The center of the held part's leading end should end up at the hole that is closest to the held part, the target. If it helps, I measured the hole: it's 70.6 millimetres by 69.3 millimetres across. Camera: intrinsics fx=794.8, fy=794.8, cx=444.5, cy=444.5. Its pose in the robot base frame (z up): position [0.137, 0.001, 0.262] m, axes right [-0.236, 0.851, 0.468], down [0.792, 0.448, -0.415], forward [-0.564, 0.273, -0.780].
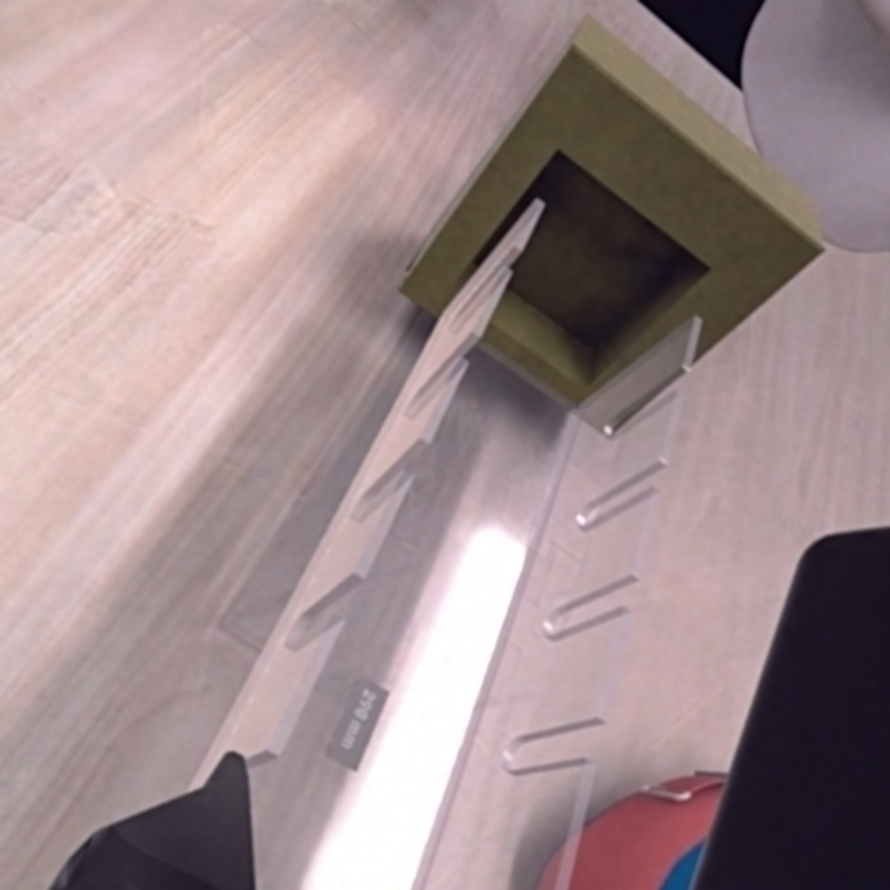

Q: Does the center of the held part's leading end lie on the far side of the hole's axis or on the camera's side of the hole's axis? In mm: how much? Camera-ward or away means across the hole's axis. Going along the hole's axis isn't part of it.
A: 2.7 mm to the far side
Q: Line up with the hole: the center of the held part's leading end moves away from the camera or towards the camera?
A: Towards
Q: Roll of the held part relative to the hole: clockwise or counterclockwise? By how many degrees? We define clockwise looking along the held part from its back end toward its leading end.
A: 1° counterclockwise
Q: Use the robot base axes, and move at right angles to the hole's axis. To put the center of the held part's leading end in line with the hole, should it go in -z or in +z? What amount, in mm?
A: 2.7 mm +z
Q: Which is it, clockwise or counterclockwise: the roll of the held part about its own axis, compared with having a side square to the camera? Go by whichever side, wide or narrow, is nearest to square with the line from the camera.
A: Clockwise
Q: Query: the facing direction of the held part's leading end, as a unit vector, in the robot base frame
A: [-0.99, 0.12, 0.01]
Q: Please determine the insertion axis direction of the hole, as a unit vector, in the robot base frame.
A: [-0.97, 0.13, -0.21]
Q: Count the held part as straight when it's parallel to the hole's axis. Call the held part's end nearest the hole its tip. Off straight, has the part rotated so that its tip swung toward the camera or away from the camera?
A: Toward the camera
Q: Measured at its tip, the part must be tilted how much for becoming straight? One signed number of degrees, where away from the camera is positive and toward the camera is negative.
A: +12°
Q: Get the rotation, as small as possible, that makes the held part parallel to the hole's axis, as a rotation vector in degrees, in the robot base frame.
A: [-2, -13, -1]
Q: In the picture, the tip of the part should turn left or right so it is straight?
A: left
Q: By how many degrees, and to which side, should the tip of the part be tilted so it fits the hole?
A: 5° to the left
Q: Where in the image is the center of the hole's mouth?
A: (572, 280)
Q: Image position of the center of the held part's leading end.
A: (561, 317)
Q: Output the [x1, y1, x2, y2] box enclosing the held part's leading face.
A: [439, 197, 702, 412]
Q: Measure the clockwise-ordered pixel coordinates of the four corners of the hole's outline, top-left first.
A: (557, 148), (711, 268), (585, 389), (447, 291)
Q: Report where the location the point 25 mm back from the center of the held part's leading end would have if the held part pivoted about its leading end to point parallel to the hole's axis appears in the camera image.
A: (551, 355)
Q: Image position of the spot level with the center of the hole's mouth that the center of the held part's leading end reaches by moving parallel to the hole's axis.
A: (569, 286)
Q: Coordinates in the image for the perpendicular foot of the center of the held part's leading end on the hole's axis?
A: (565, 311)
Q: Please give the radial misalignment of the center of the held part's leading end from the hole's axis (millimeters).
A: 2.8
